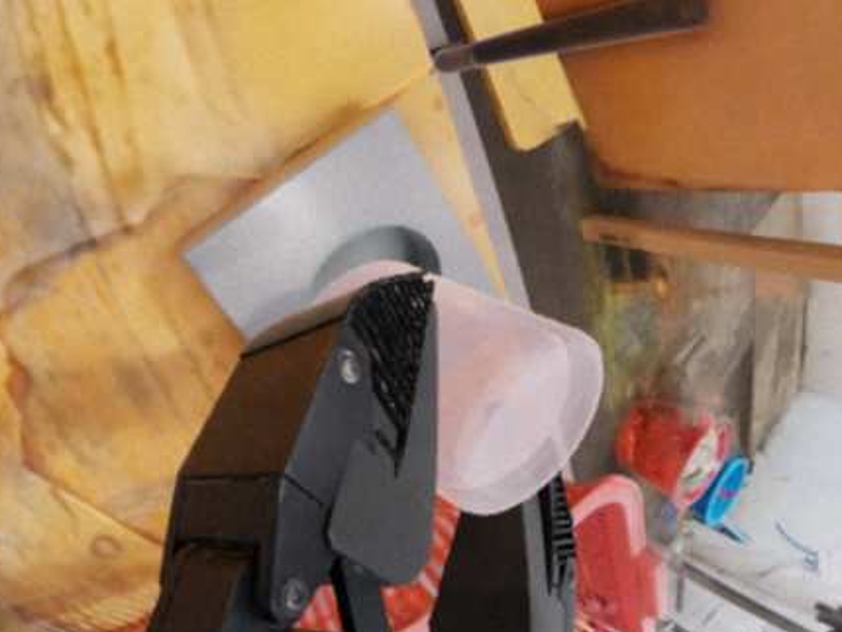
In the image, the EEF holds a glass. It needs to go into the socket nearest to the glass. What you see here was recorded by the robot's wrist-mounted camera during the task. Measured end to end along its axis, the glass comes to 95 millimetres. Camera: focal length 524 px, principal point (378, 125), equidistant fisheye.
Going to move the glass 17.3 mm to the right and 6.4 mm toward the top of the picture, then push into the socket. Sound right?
Not yet. Swing the glass's tail end 3.7° to the left and 2.8° toward the bottom of the picture, pivoting on its leading end. Then make that move, and slide it straight in.
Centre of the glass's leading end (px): (368, 335)
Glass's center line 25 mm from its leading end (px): (401, 355)
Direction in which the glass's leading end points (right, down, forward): [-0.47, 0.07, 0.88]
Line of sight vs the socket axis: 29.6°
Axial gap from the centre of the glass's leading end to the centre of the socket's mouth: 30.3 mm
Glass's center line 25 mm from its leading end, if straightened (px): (397, 359)
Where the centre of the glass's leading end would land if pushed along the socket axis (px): (340, 312)
